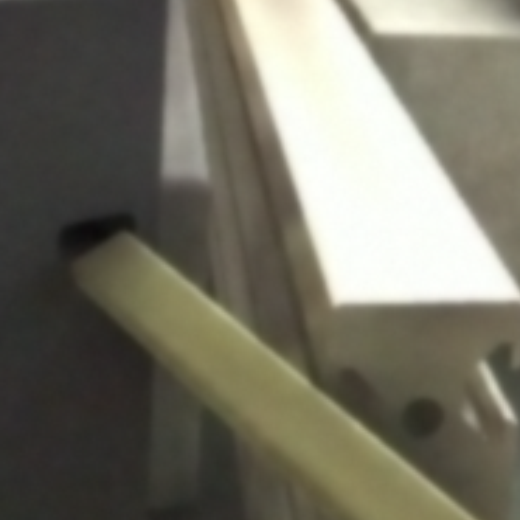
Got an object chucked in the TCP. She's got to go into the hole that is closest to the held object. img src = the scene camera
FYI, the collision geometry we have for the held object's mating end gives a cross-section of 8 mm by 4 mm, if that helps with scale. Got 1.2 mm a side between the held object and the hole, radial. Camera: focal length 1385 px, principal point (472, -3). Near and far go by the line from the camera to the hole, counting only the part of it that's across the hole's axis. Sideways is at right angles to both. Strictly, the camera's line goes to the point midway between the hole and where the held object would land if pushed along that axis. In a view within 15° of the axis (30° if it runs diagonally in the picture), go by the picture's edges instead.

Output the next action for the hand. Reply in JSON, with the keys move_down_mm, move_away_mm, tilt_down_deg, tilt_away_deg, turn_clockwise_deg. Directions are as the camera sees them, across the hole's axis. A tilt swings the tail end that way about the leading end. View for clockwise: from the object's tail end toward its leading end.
{"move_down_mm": -1.1, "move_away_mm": 0.2, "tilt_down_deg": -5, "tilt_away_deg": -4, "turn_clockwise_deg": 24}
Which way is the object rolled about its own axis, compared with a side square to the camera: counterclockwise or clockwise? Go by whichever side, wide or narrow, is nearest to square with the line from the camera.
clockwise
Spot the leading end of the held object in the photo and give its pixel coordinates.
(100, 255)
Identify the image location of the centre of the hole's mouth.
(97, 242)
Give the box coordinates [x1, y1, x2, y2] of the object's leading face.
[65, 225, 133, 286]
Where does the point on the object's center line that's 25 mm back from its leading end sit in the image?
(214, 355)
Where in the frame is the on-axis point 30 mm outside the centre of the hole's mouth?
(239, 333)
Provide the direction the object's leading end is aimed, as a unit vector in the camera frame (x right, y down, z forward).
[-0.67, -0.30, 0.68]
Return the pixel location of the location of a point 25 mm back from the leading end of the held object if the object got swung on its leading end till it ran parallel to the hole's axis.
(217, 332)
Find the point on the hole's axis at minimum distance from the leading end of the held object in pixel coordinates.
(106, 249)
